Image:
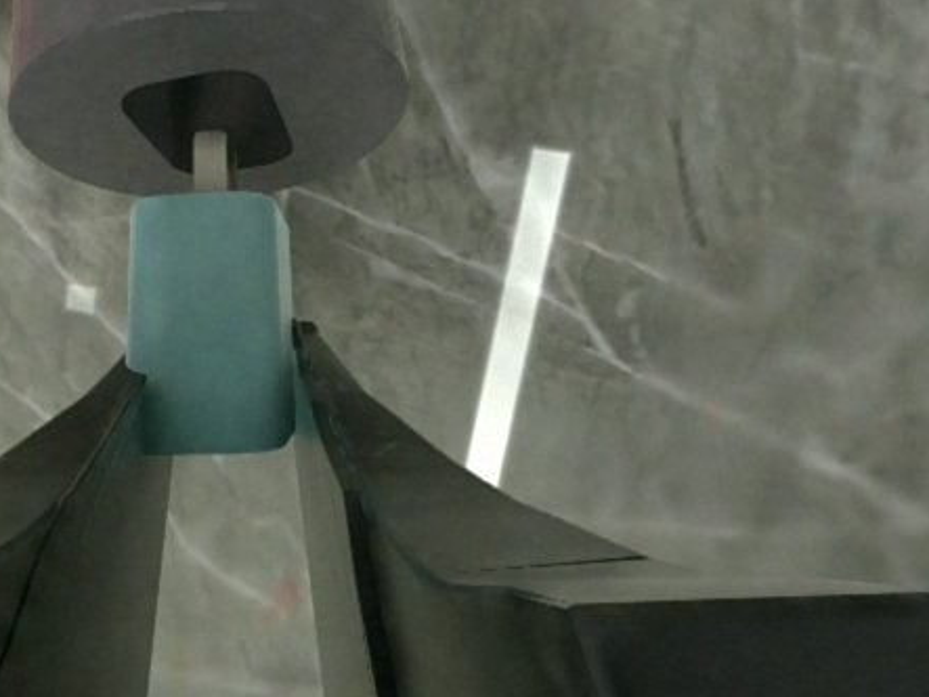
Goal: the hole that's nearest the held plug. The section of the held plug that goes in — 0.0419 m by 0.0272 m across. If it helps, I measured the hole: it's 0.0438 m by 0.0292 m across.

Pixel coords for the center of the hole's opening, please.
[214, 130]
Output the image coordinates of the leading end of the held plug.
[216, 141]
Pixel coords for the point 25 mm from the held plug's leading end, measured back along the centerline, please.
[217, 260]
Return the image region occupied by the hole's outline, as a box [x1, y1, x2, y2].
[121, 69, 294, 174]
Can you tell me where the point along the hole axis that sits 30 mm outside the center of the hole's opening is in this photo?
[223, 268]
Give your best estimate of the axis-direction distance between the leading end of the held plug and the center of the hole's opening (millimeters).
2.7
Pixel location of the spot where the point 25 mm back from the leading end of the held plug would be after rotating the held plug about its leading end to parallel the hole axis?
[223, 256]
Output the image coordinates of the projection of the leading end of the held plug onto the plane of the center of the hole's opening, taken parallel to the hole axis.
[215, 129]
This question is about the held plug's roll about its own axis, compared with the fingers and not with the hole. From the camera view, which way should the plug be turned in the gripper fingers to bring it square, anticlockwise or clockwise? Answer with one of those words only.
clockwise
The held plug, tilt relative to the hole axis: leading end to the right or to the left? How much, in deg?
3 degrees right
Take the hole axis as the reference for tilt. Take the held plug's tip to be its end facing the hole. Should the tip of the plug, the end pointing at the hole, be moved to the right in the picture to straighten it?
No
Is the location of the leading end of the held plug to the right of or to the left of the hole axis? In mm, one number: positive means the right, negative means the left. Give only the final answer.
0.2
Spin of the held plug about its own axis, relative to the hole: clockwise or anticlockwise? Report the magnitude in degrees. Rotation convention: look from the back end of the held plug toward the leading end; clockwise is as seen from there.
5 degrees clockwise
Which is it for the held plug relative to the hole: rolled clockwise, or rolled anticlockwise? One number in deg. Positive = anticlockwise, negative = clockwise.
-5
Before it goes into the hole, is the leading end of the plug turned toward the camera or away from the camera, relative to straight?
toward
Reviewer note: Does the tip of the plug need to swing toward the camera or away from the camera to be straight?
The tip needs to swing 8° away from the camera.
